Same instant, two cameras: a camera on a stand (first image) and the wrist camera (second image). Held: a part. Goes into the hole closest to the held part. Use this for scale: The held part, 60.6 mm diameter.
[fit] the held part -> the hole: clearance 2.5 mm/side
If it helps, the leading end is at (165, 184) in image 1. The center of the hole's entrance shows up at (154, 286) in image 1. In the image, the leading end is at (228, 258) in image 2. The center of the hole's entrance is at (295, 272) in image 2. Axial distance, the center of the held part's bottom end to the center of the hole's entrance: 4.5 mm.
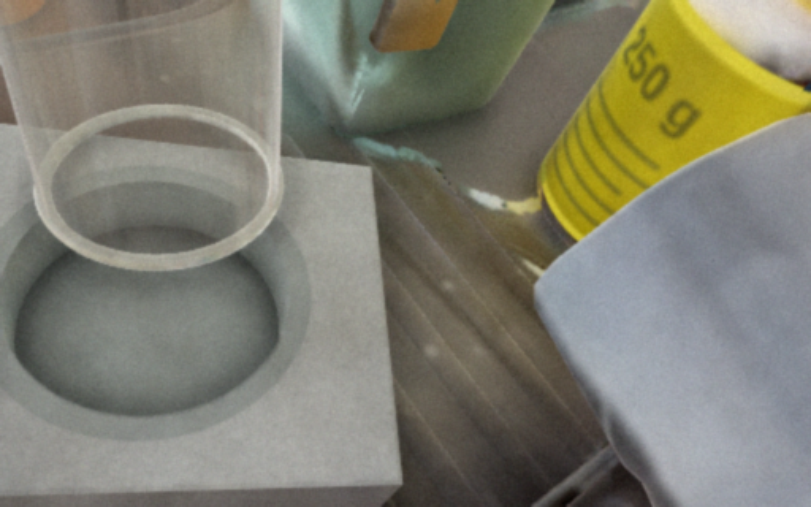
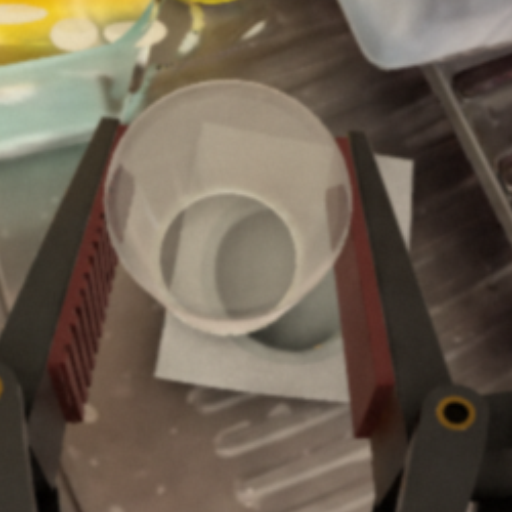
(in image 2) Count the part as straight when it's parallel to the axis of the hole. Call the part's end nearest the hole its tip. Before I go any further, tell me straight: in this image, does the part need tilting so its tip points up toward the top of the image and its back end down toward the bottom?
No

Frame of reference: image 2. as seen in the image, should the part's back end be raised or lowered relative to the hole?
it should be raised.

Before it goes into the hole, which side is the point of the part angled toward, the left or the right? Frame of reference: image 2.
It's angled toward the right.

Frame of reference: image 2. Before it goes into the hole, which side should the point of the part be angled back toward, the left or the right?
It should be angled back toward the left.

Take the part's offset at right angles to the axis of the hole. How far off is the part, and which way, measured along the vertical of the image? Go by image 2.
4.0 mm toward the top

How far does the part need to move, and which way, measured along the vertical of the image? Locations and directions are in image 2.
4.0 mm toward the bottom
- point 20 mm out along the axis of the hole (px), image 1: (153, 239)
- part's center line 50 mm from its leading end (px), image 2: (228, 243)
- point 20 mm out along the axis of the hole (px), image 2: (308, 263)
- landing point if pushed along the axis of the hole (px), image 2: (226, 260)
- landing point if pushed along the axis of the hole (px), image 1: (165, 195)
